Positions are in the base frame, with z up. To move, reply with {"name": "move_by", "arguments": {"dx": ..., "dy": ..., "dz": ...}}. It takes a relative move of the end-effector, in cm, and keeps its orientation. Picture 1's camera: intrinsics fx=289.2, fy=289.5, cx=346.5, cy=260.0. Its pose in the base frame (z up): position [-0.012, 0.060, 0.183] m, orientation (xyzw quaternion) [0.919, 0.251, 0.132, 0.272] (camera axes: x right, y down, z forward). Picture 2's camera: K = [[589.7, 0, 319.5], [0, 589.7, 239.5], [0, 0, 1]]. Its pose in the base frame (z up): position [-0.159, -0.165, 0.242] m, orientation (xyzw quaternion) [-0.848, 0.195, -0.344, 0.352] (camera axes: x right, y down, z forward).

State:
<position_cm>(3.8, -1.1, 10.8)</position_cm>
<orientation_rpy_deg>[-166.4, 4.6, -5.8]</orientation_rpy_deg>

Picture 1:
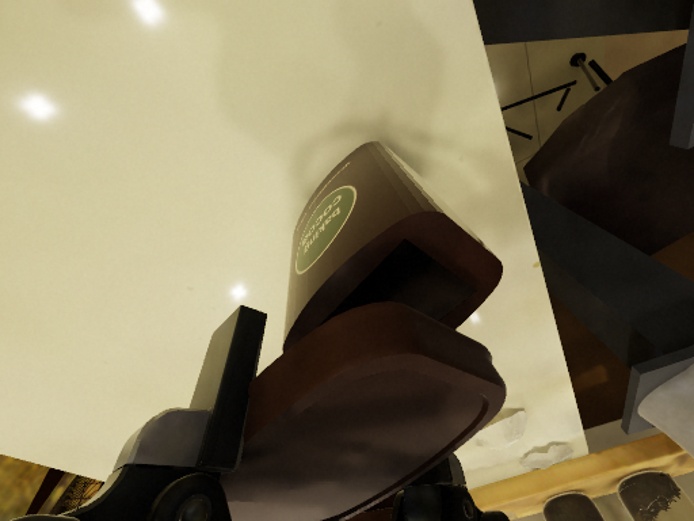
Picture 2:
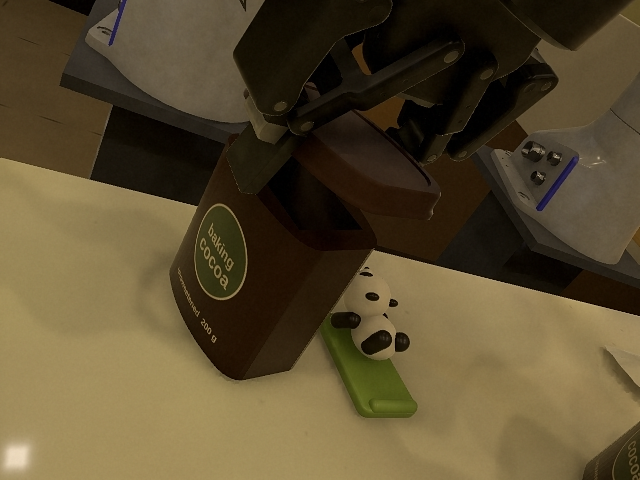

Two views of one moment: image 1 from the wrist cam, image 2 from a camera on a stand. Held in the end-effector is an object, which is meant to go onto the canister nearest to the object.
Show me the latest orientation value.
[-166.4, 4.6, -5.8]
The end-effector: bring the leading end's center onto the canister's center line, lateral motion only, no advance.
{"name": "move_by", "arguments": {"dx": 1.7, "dy": 1.9, "dz": 0.0}}
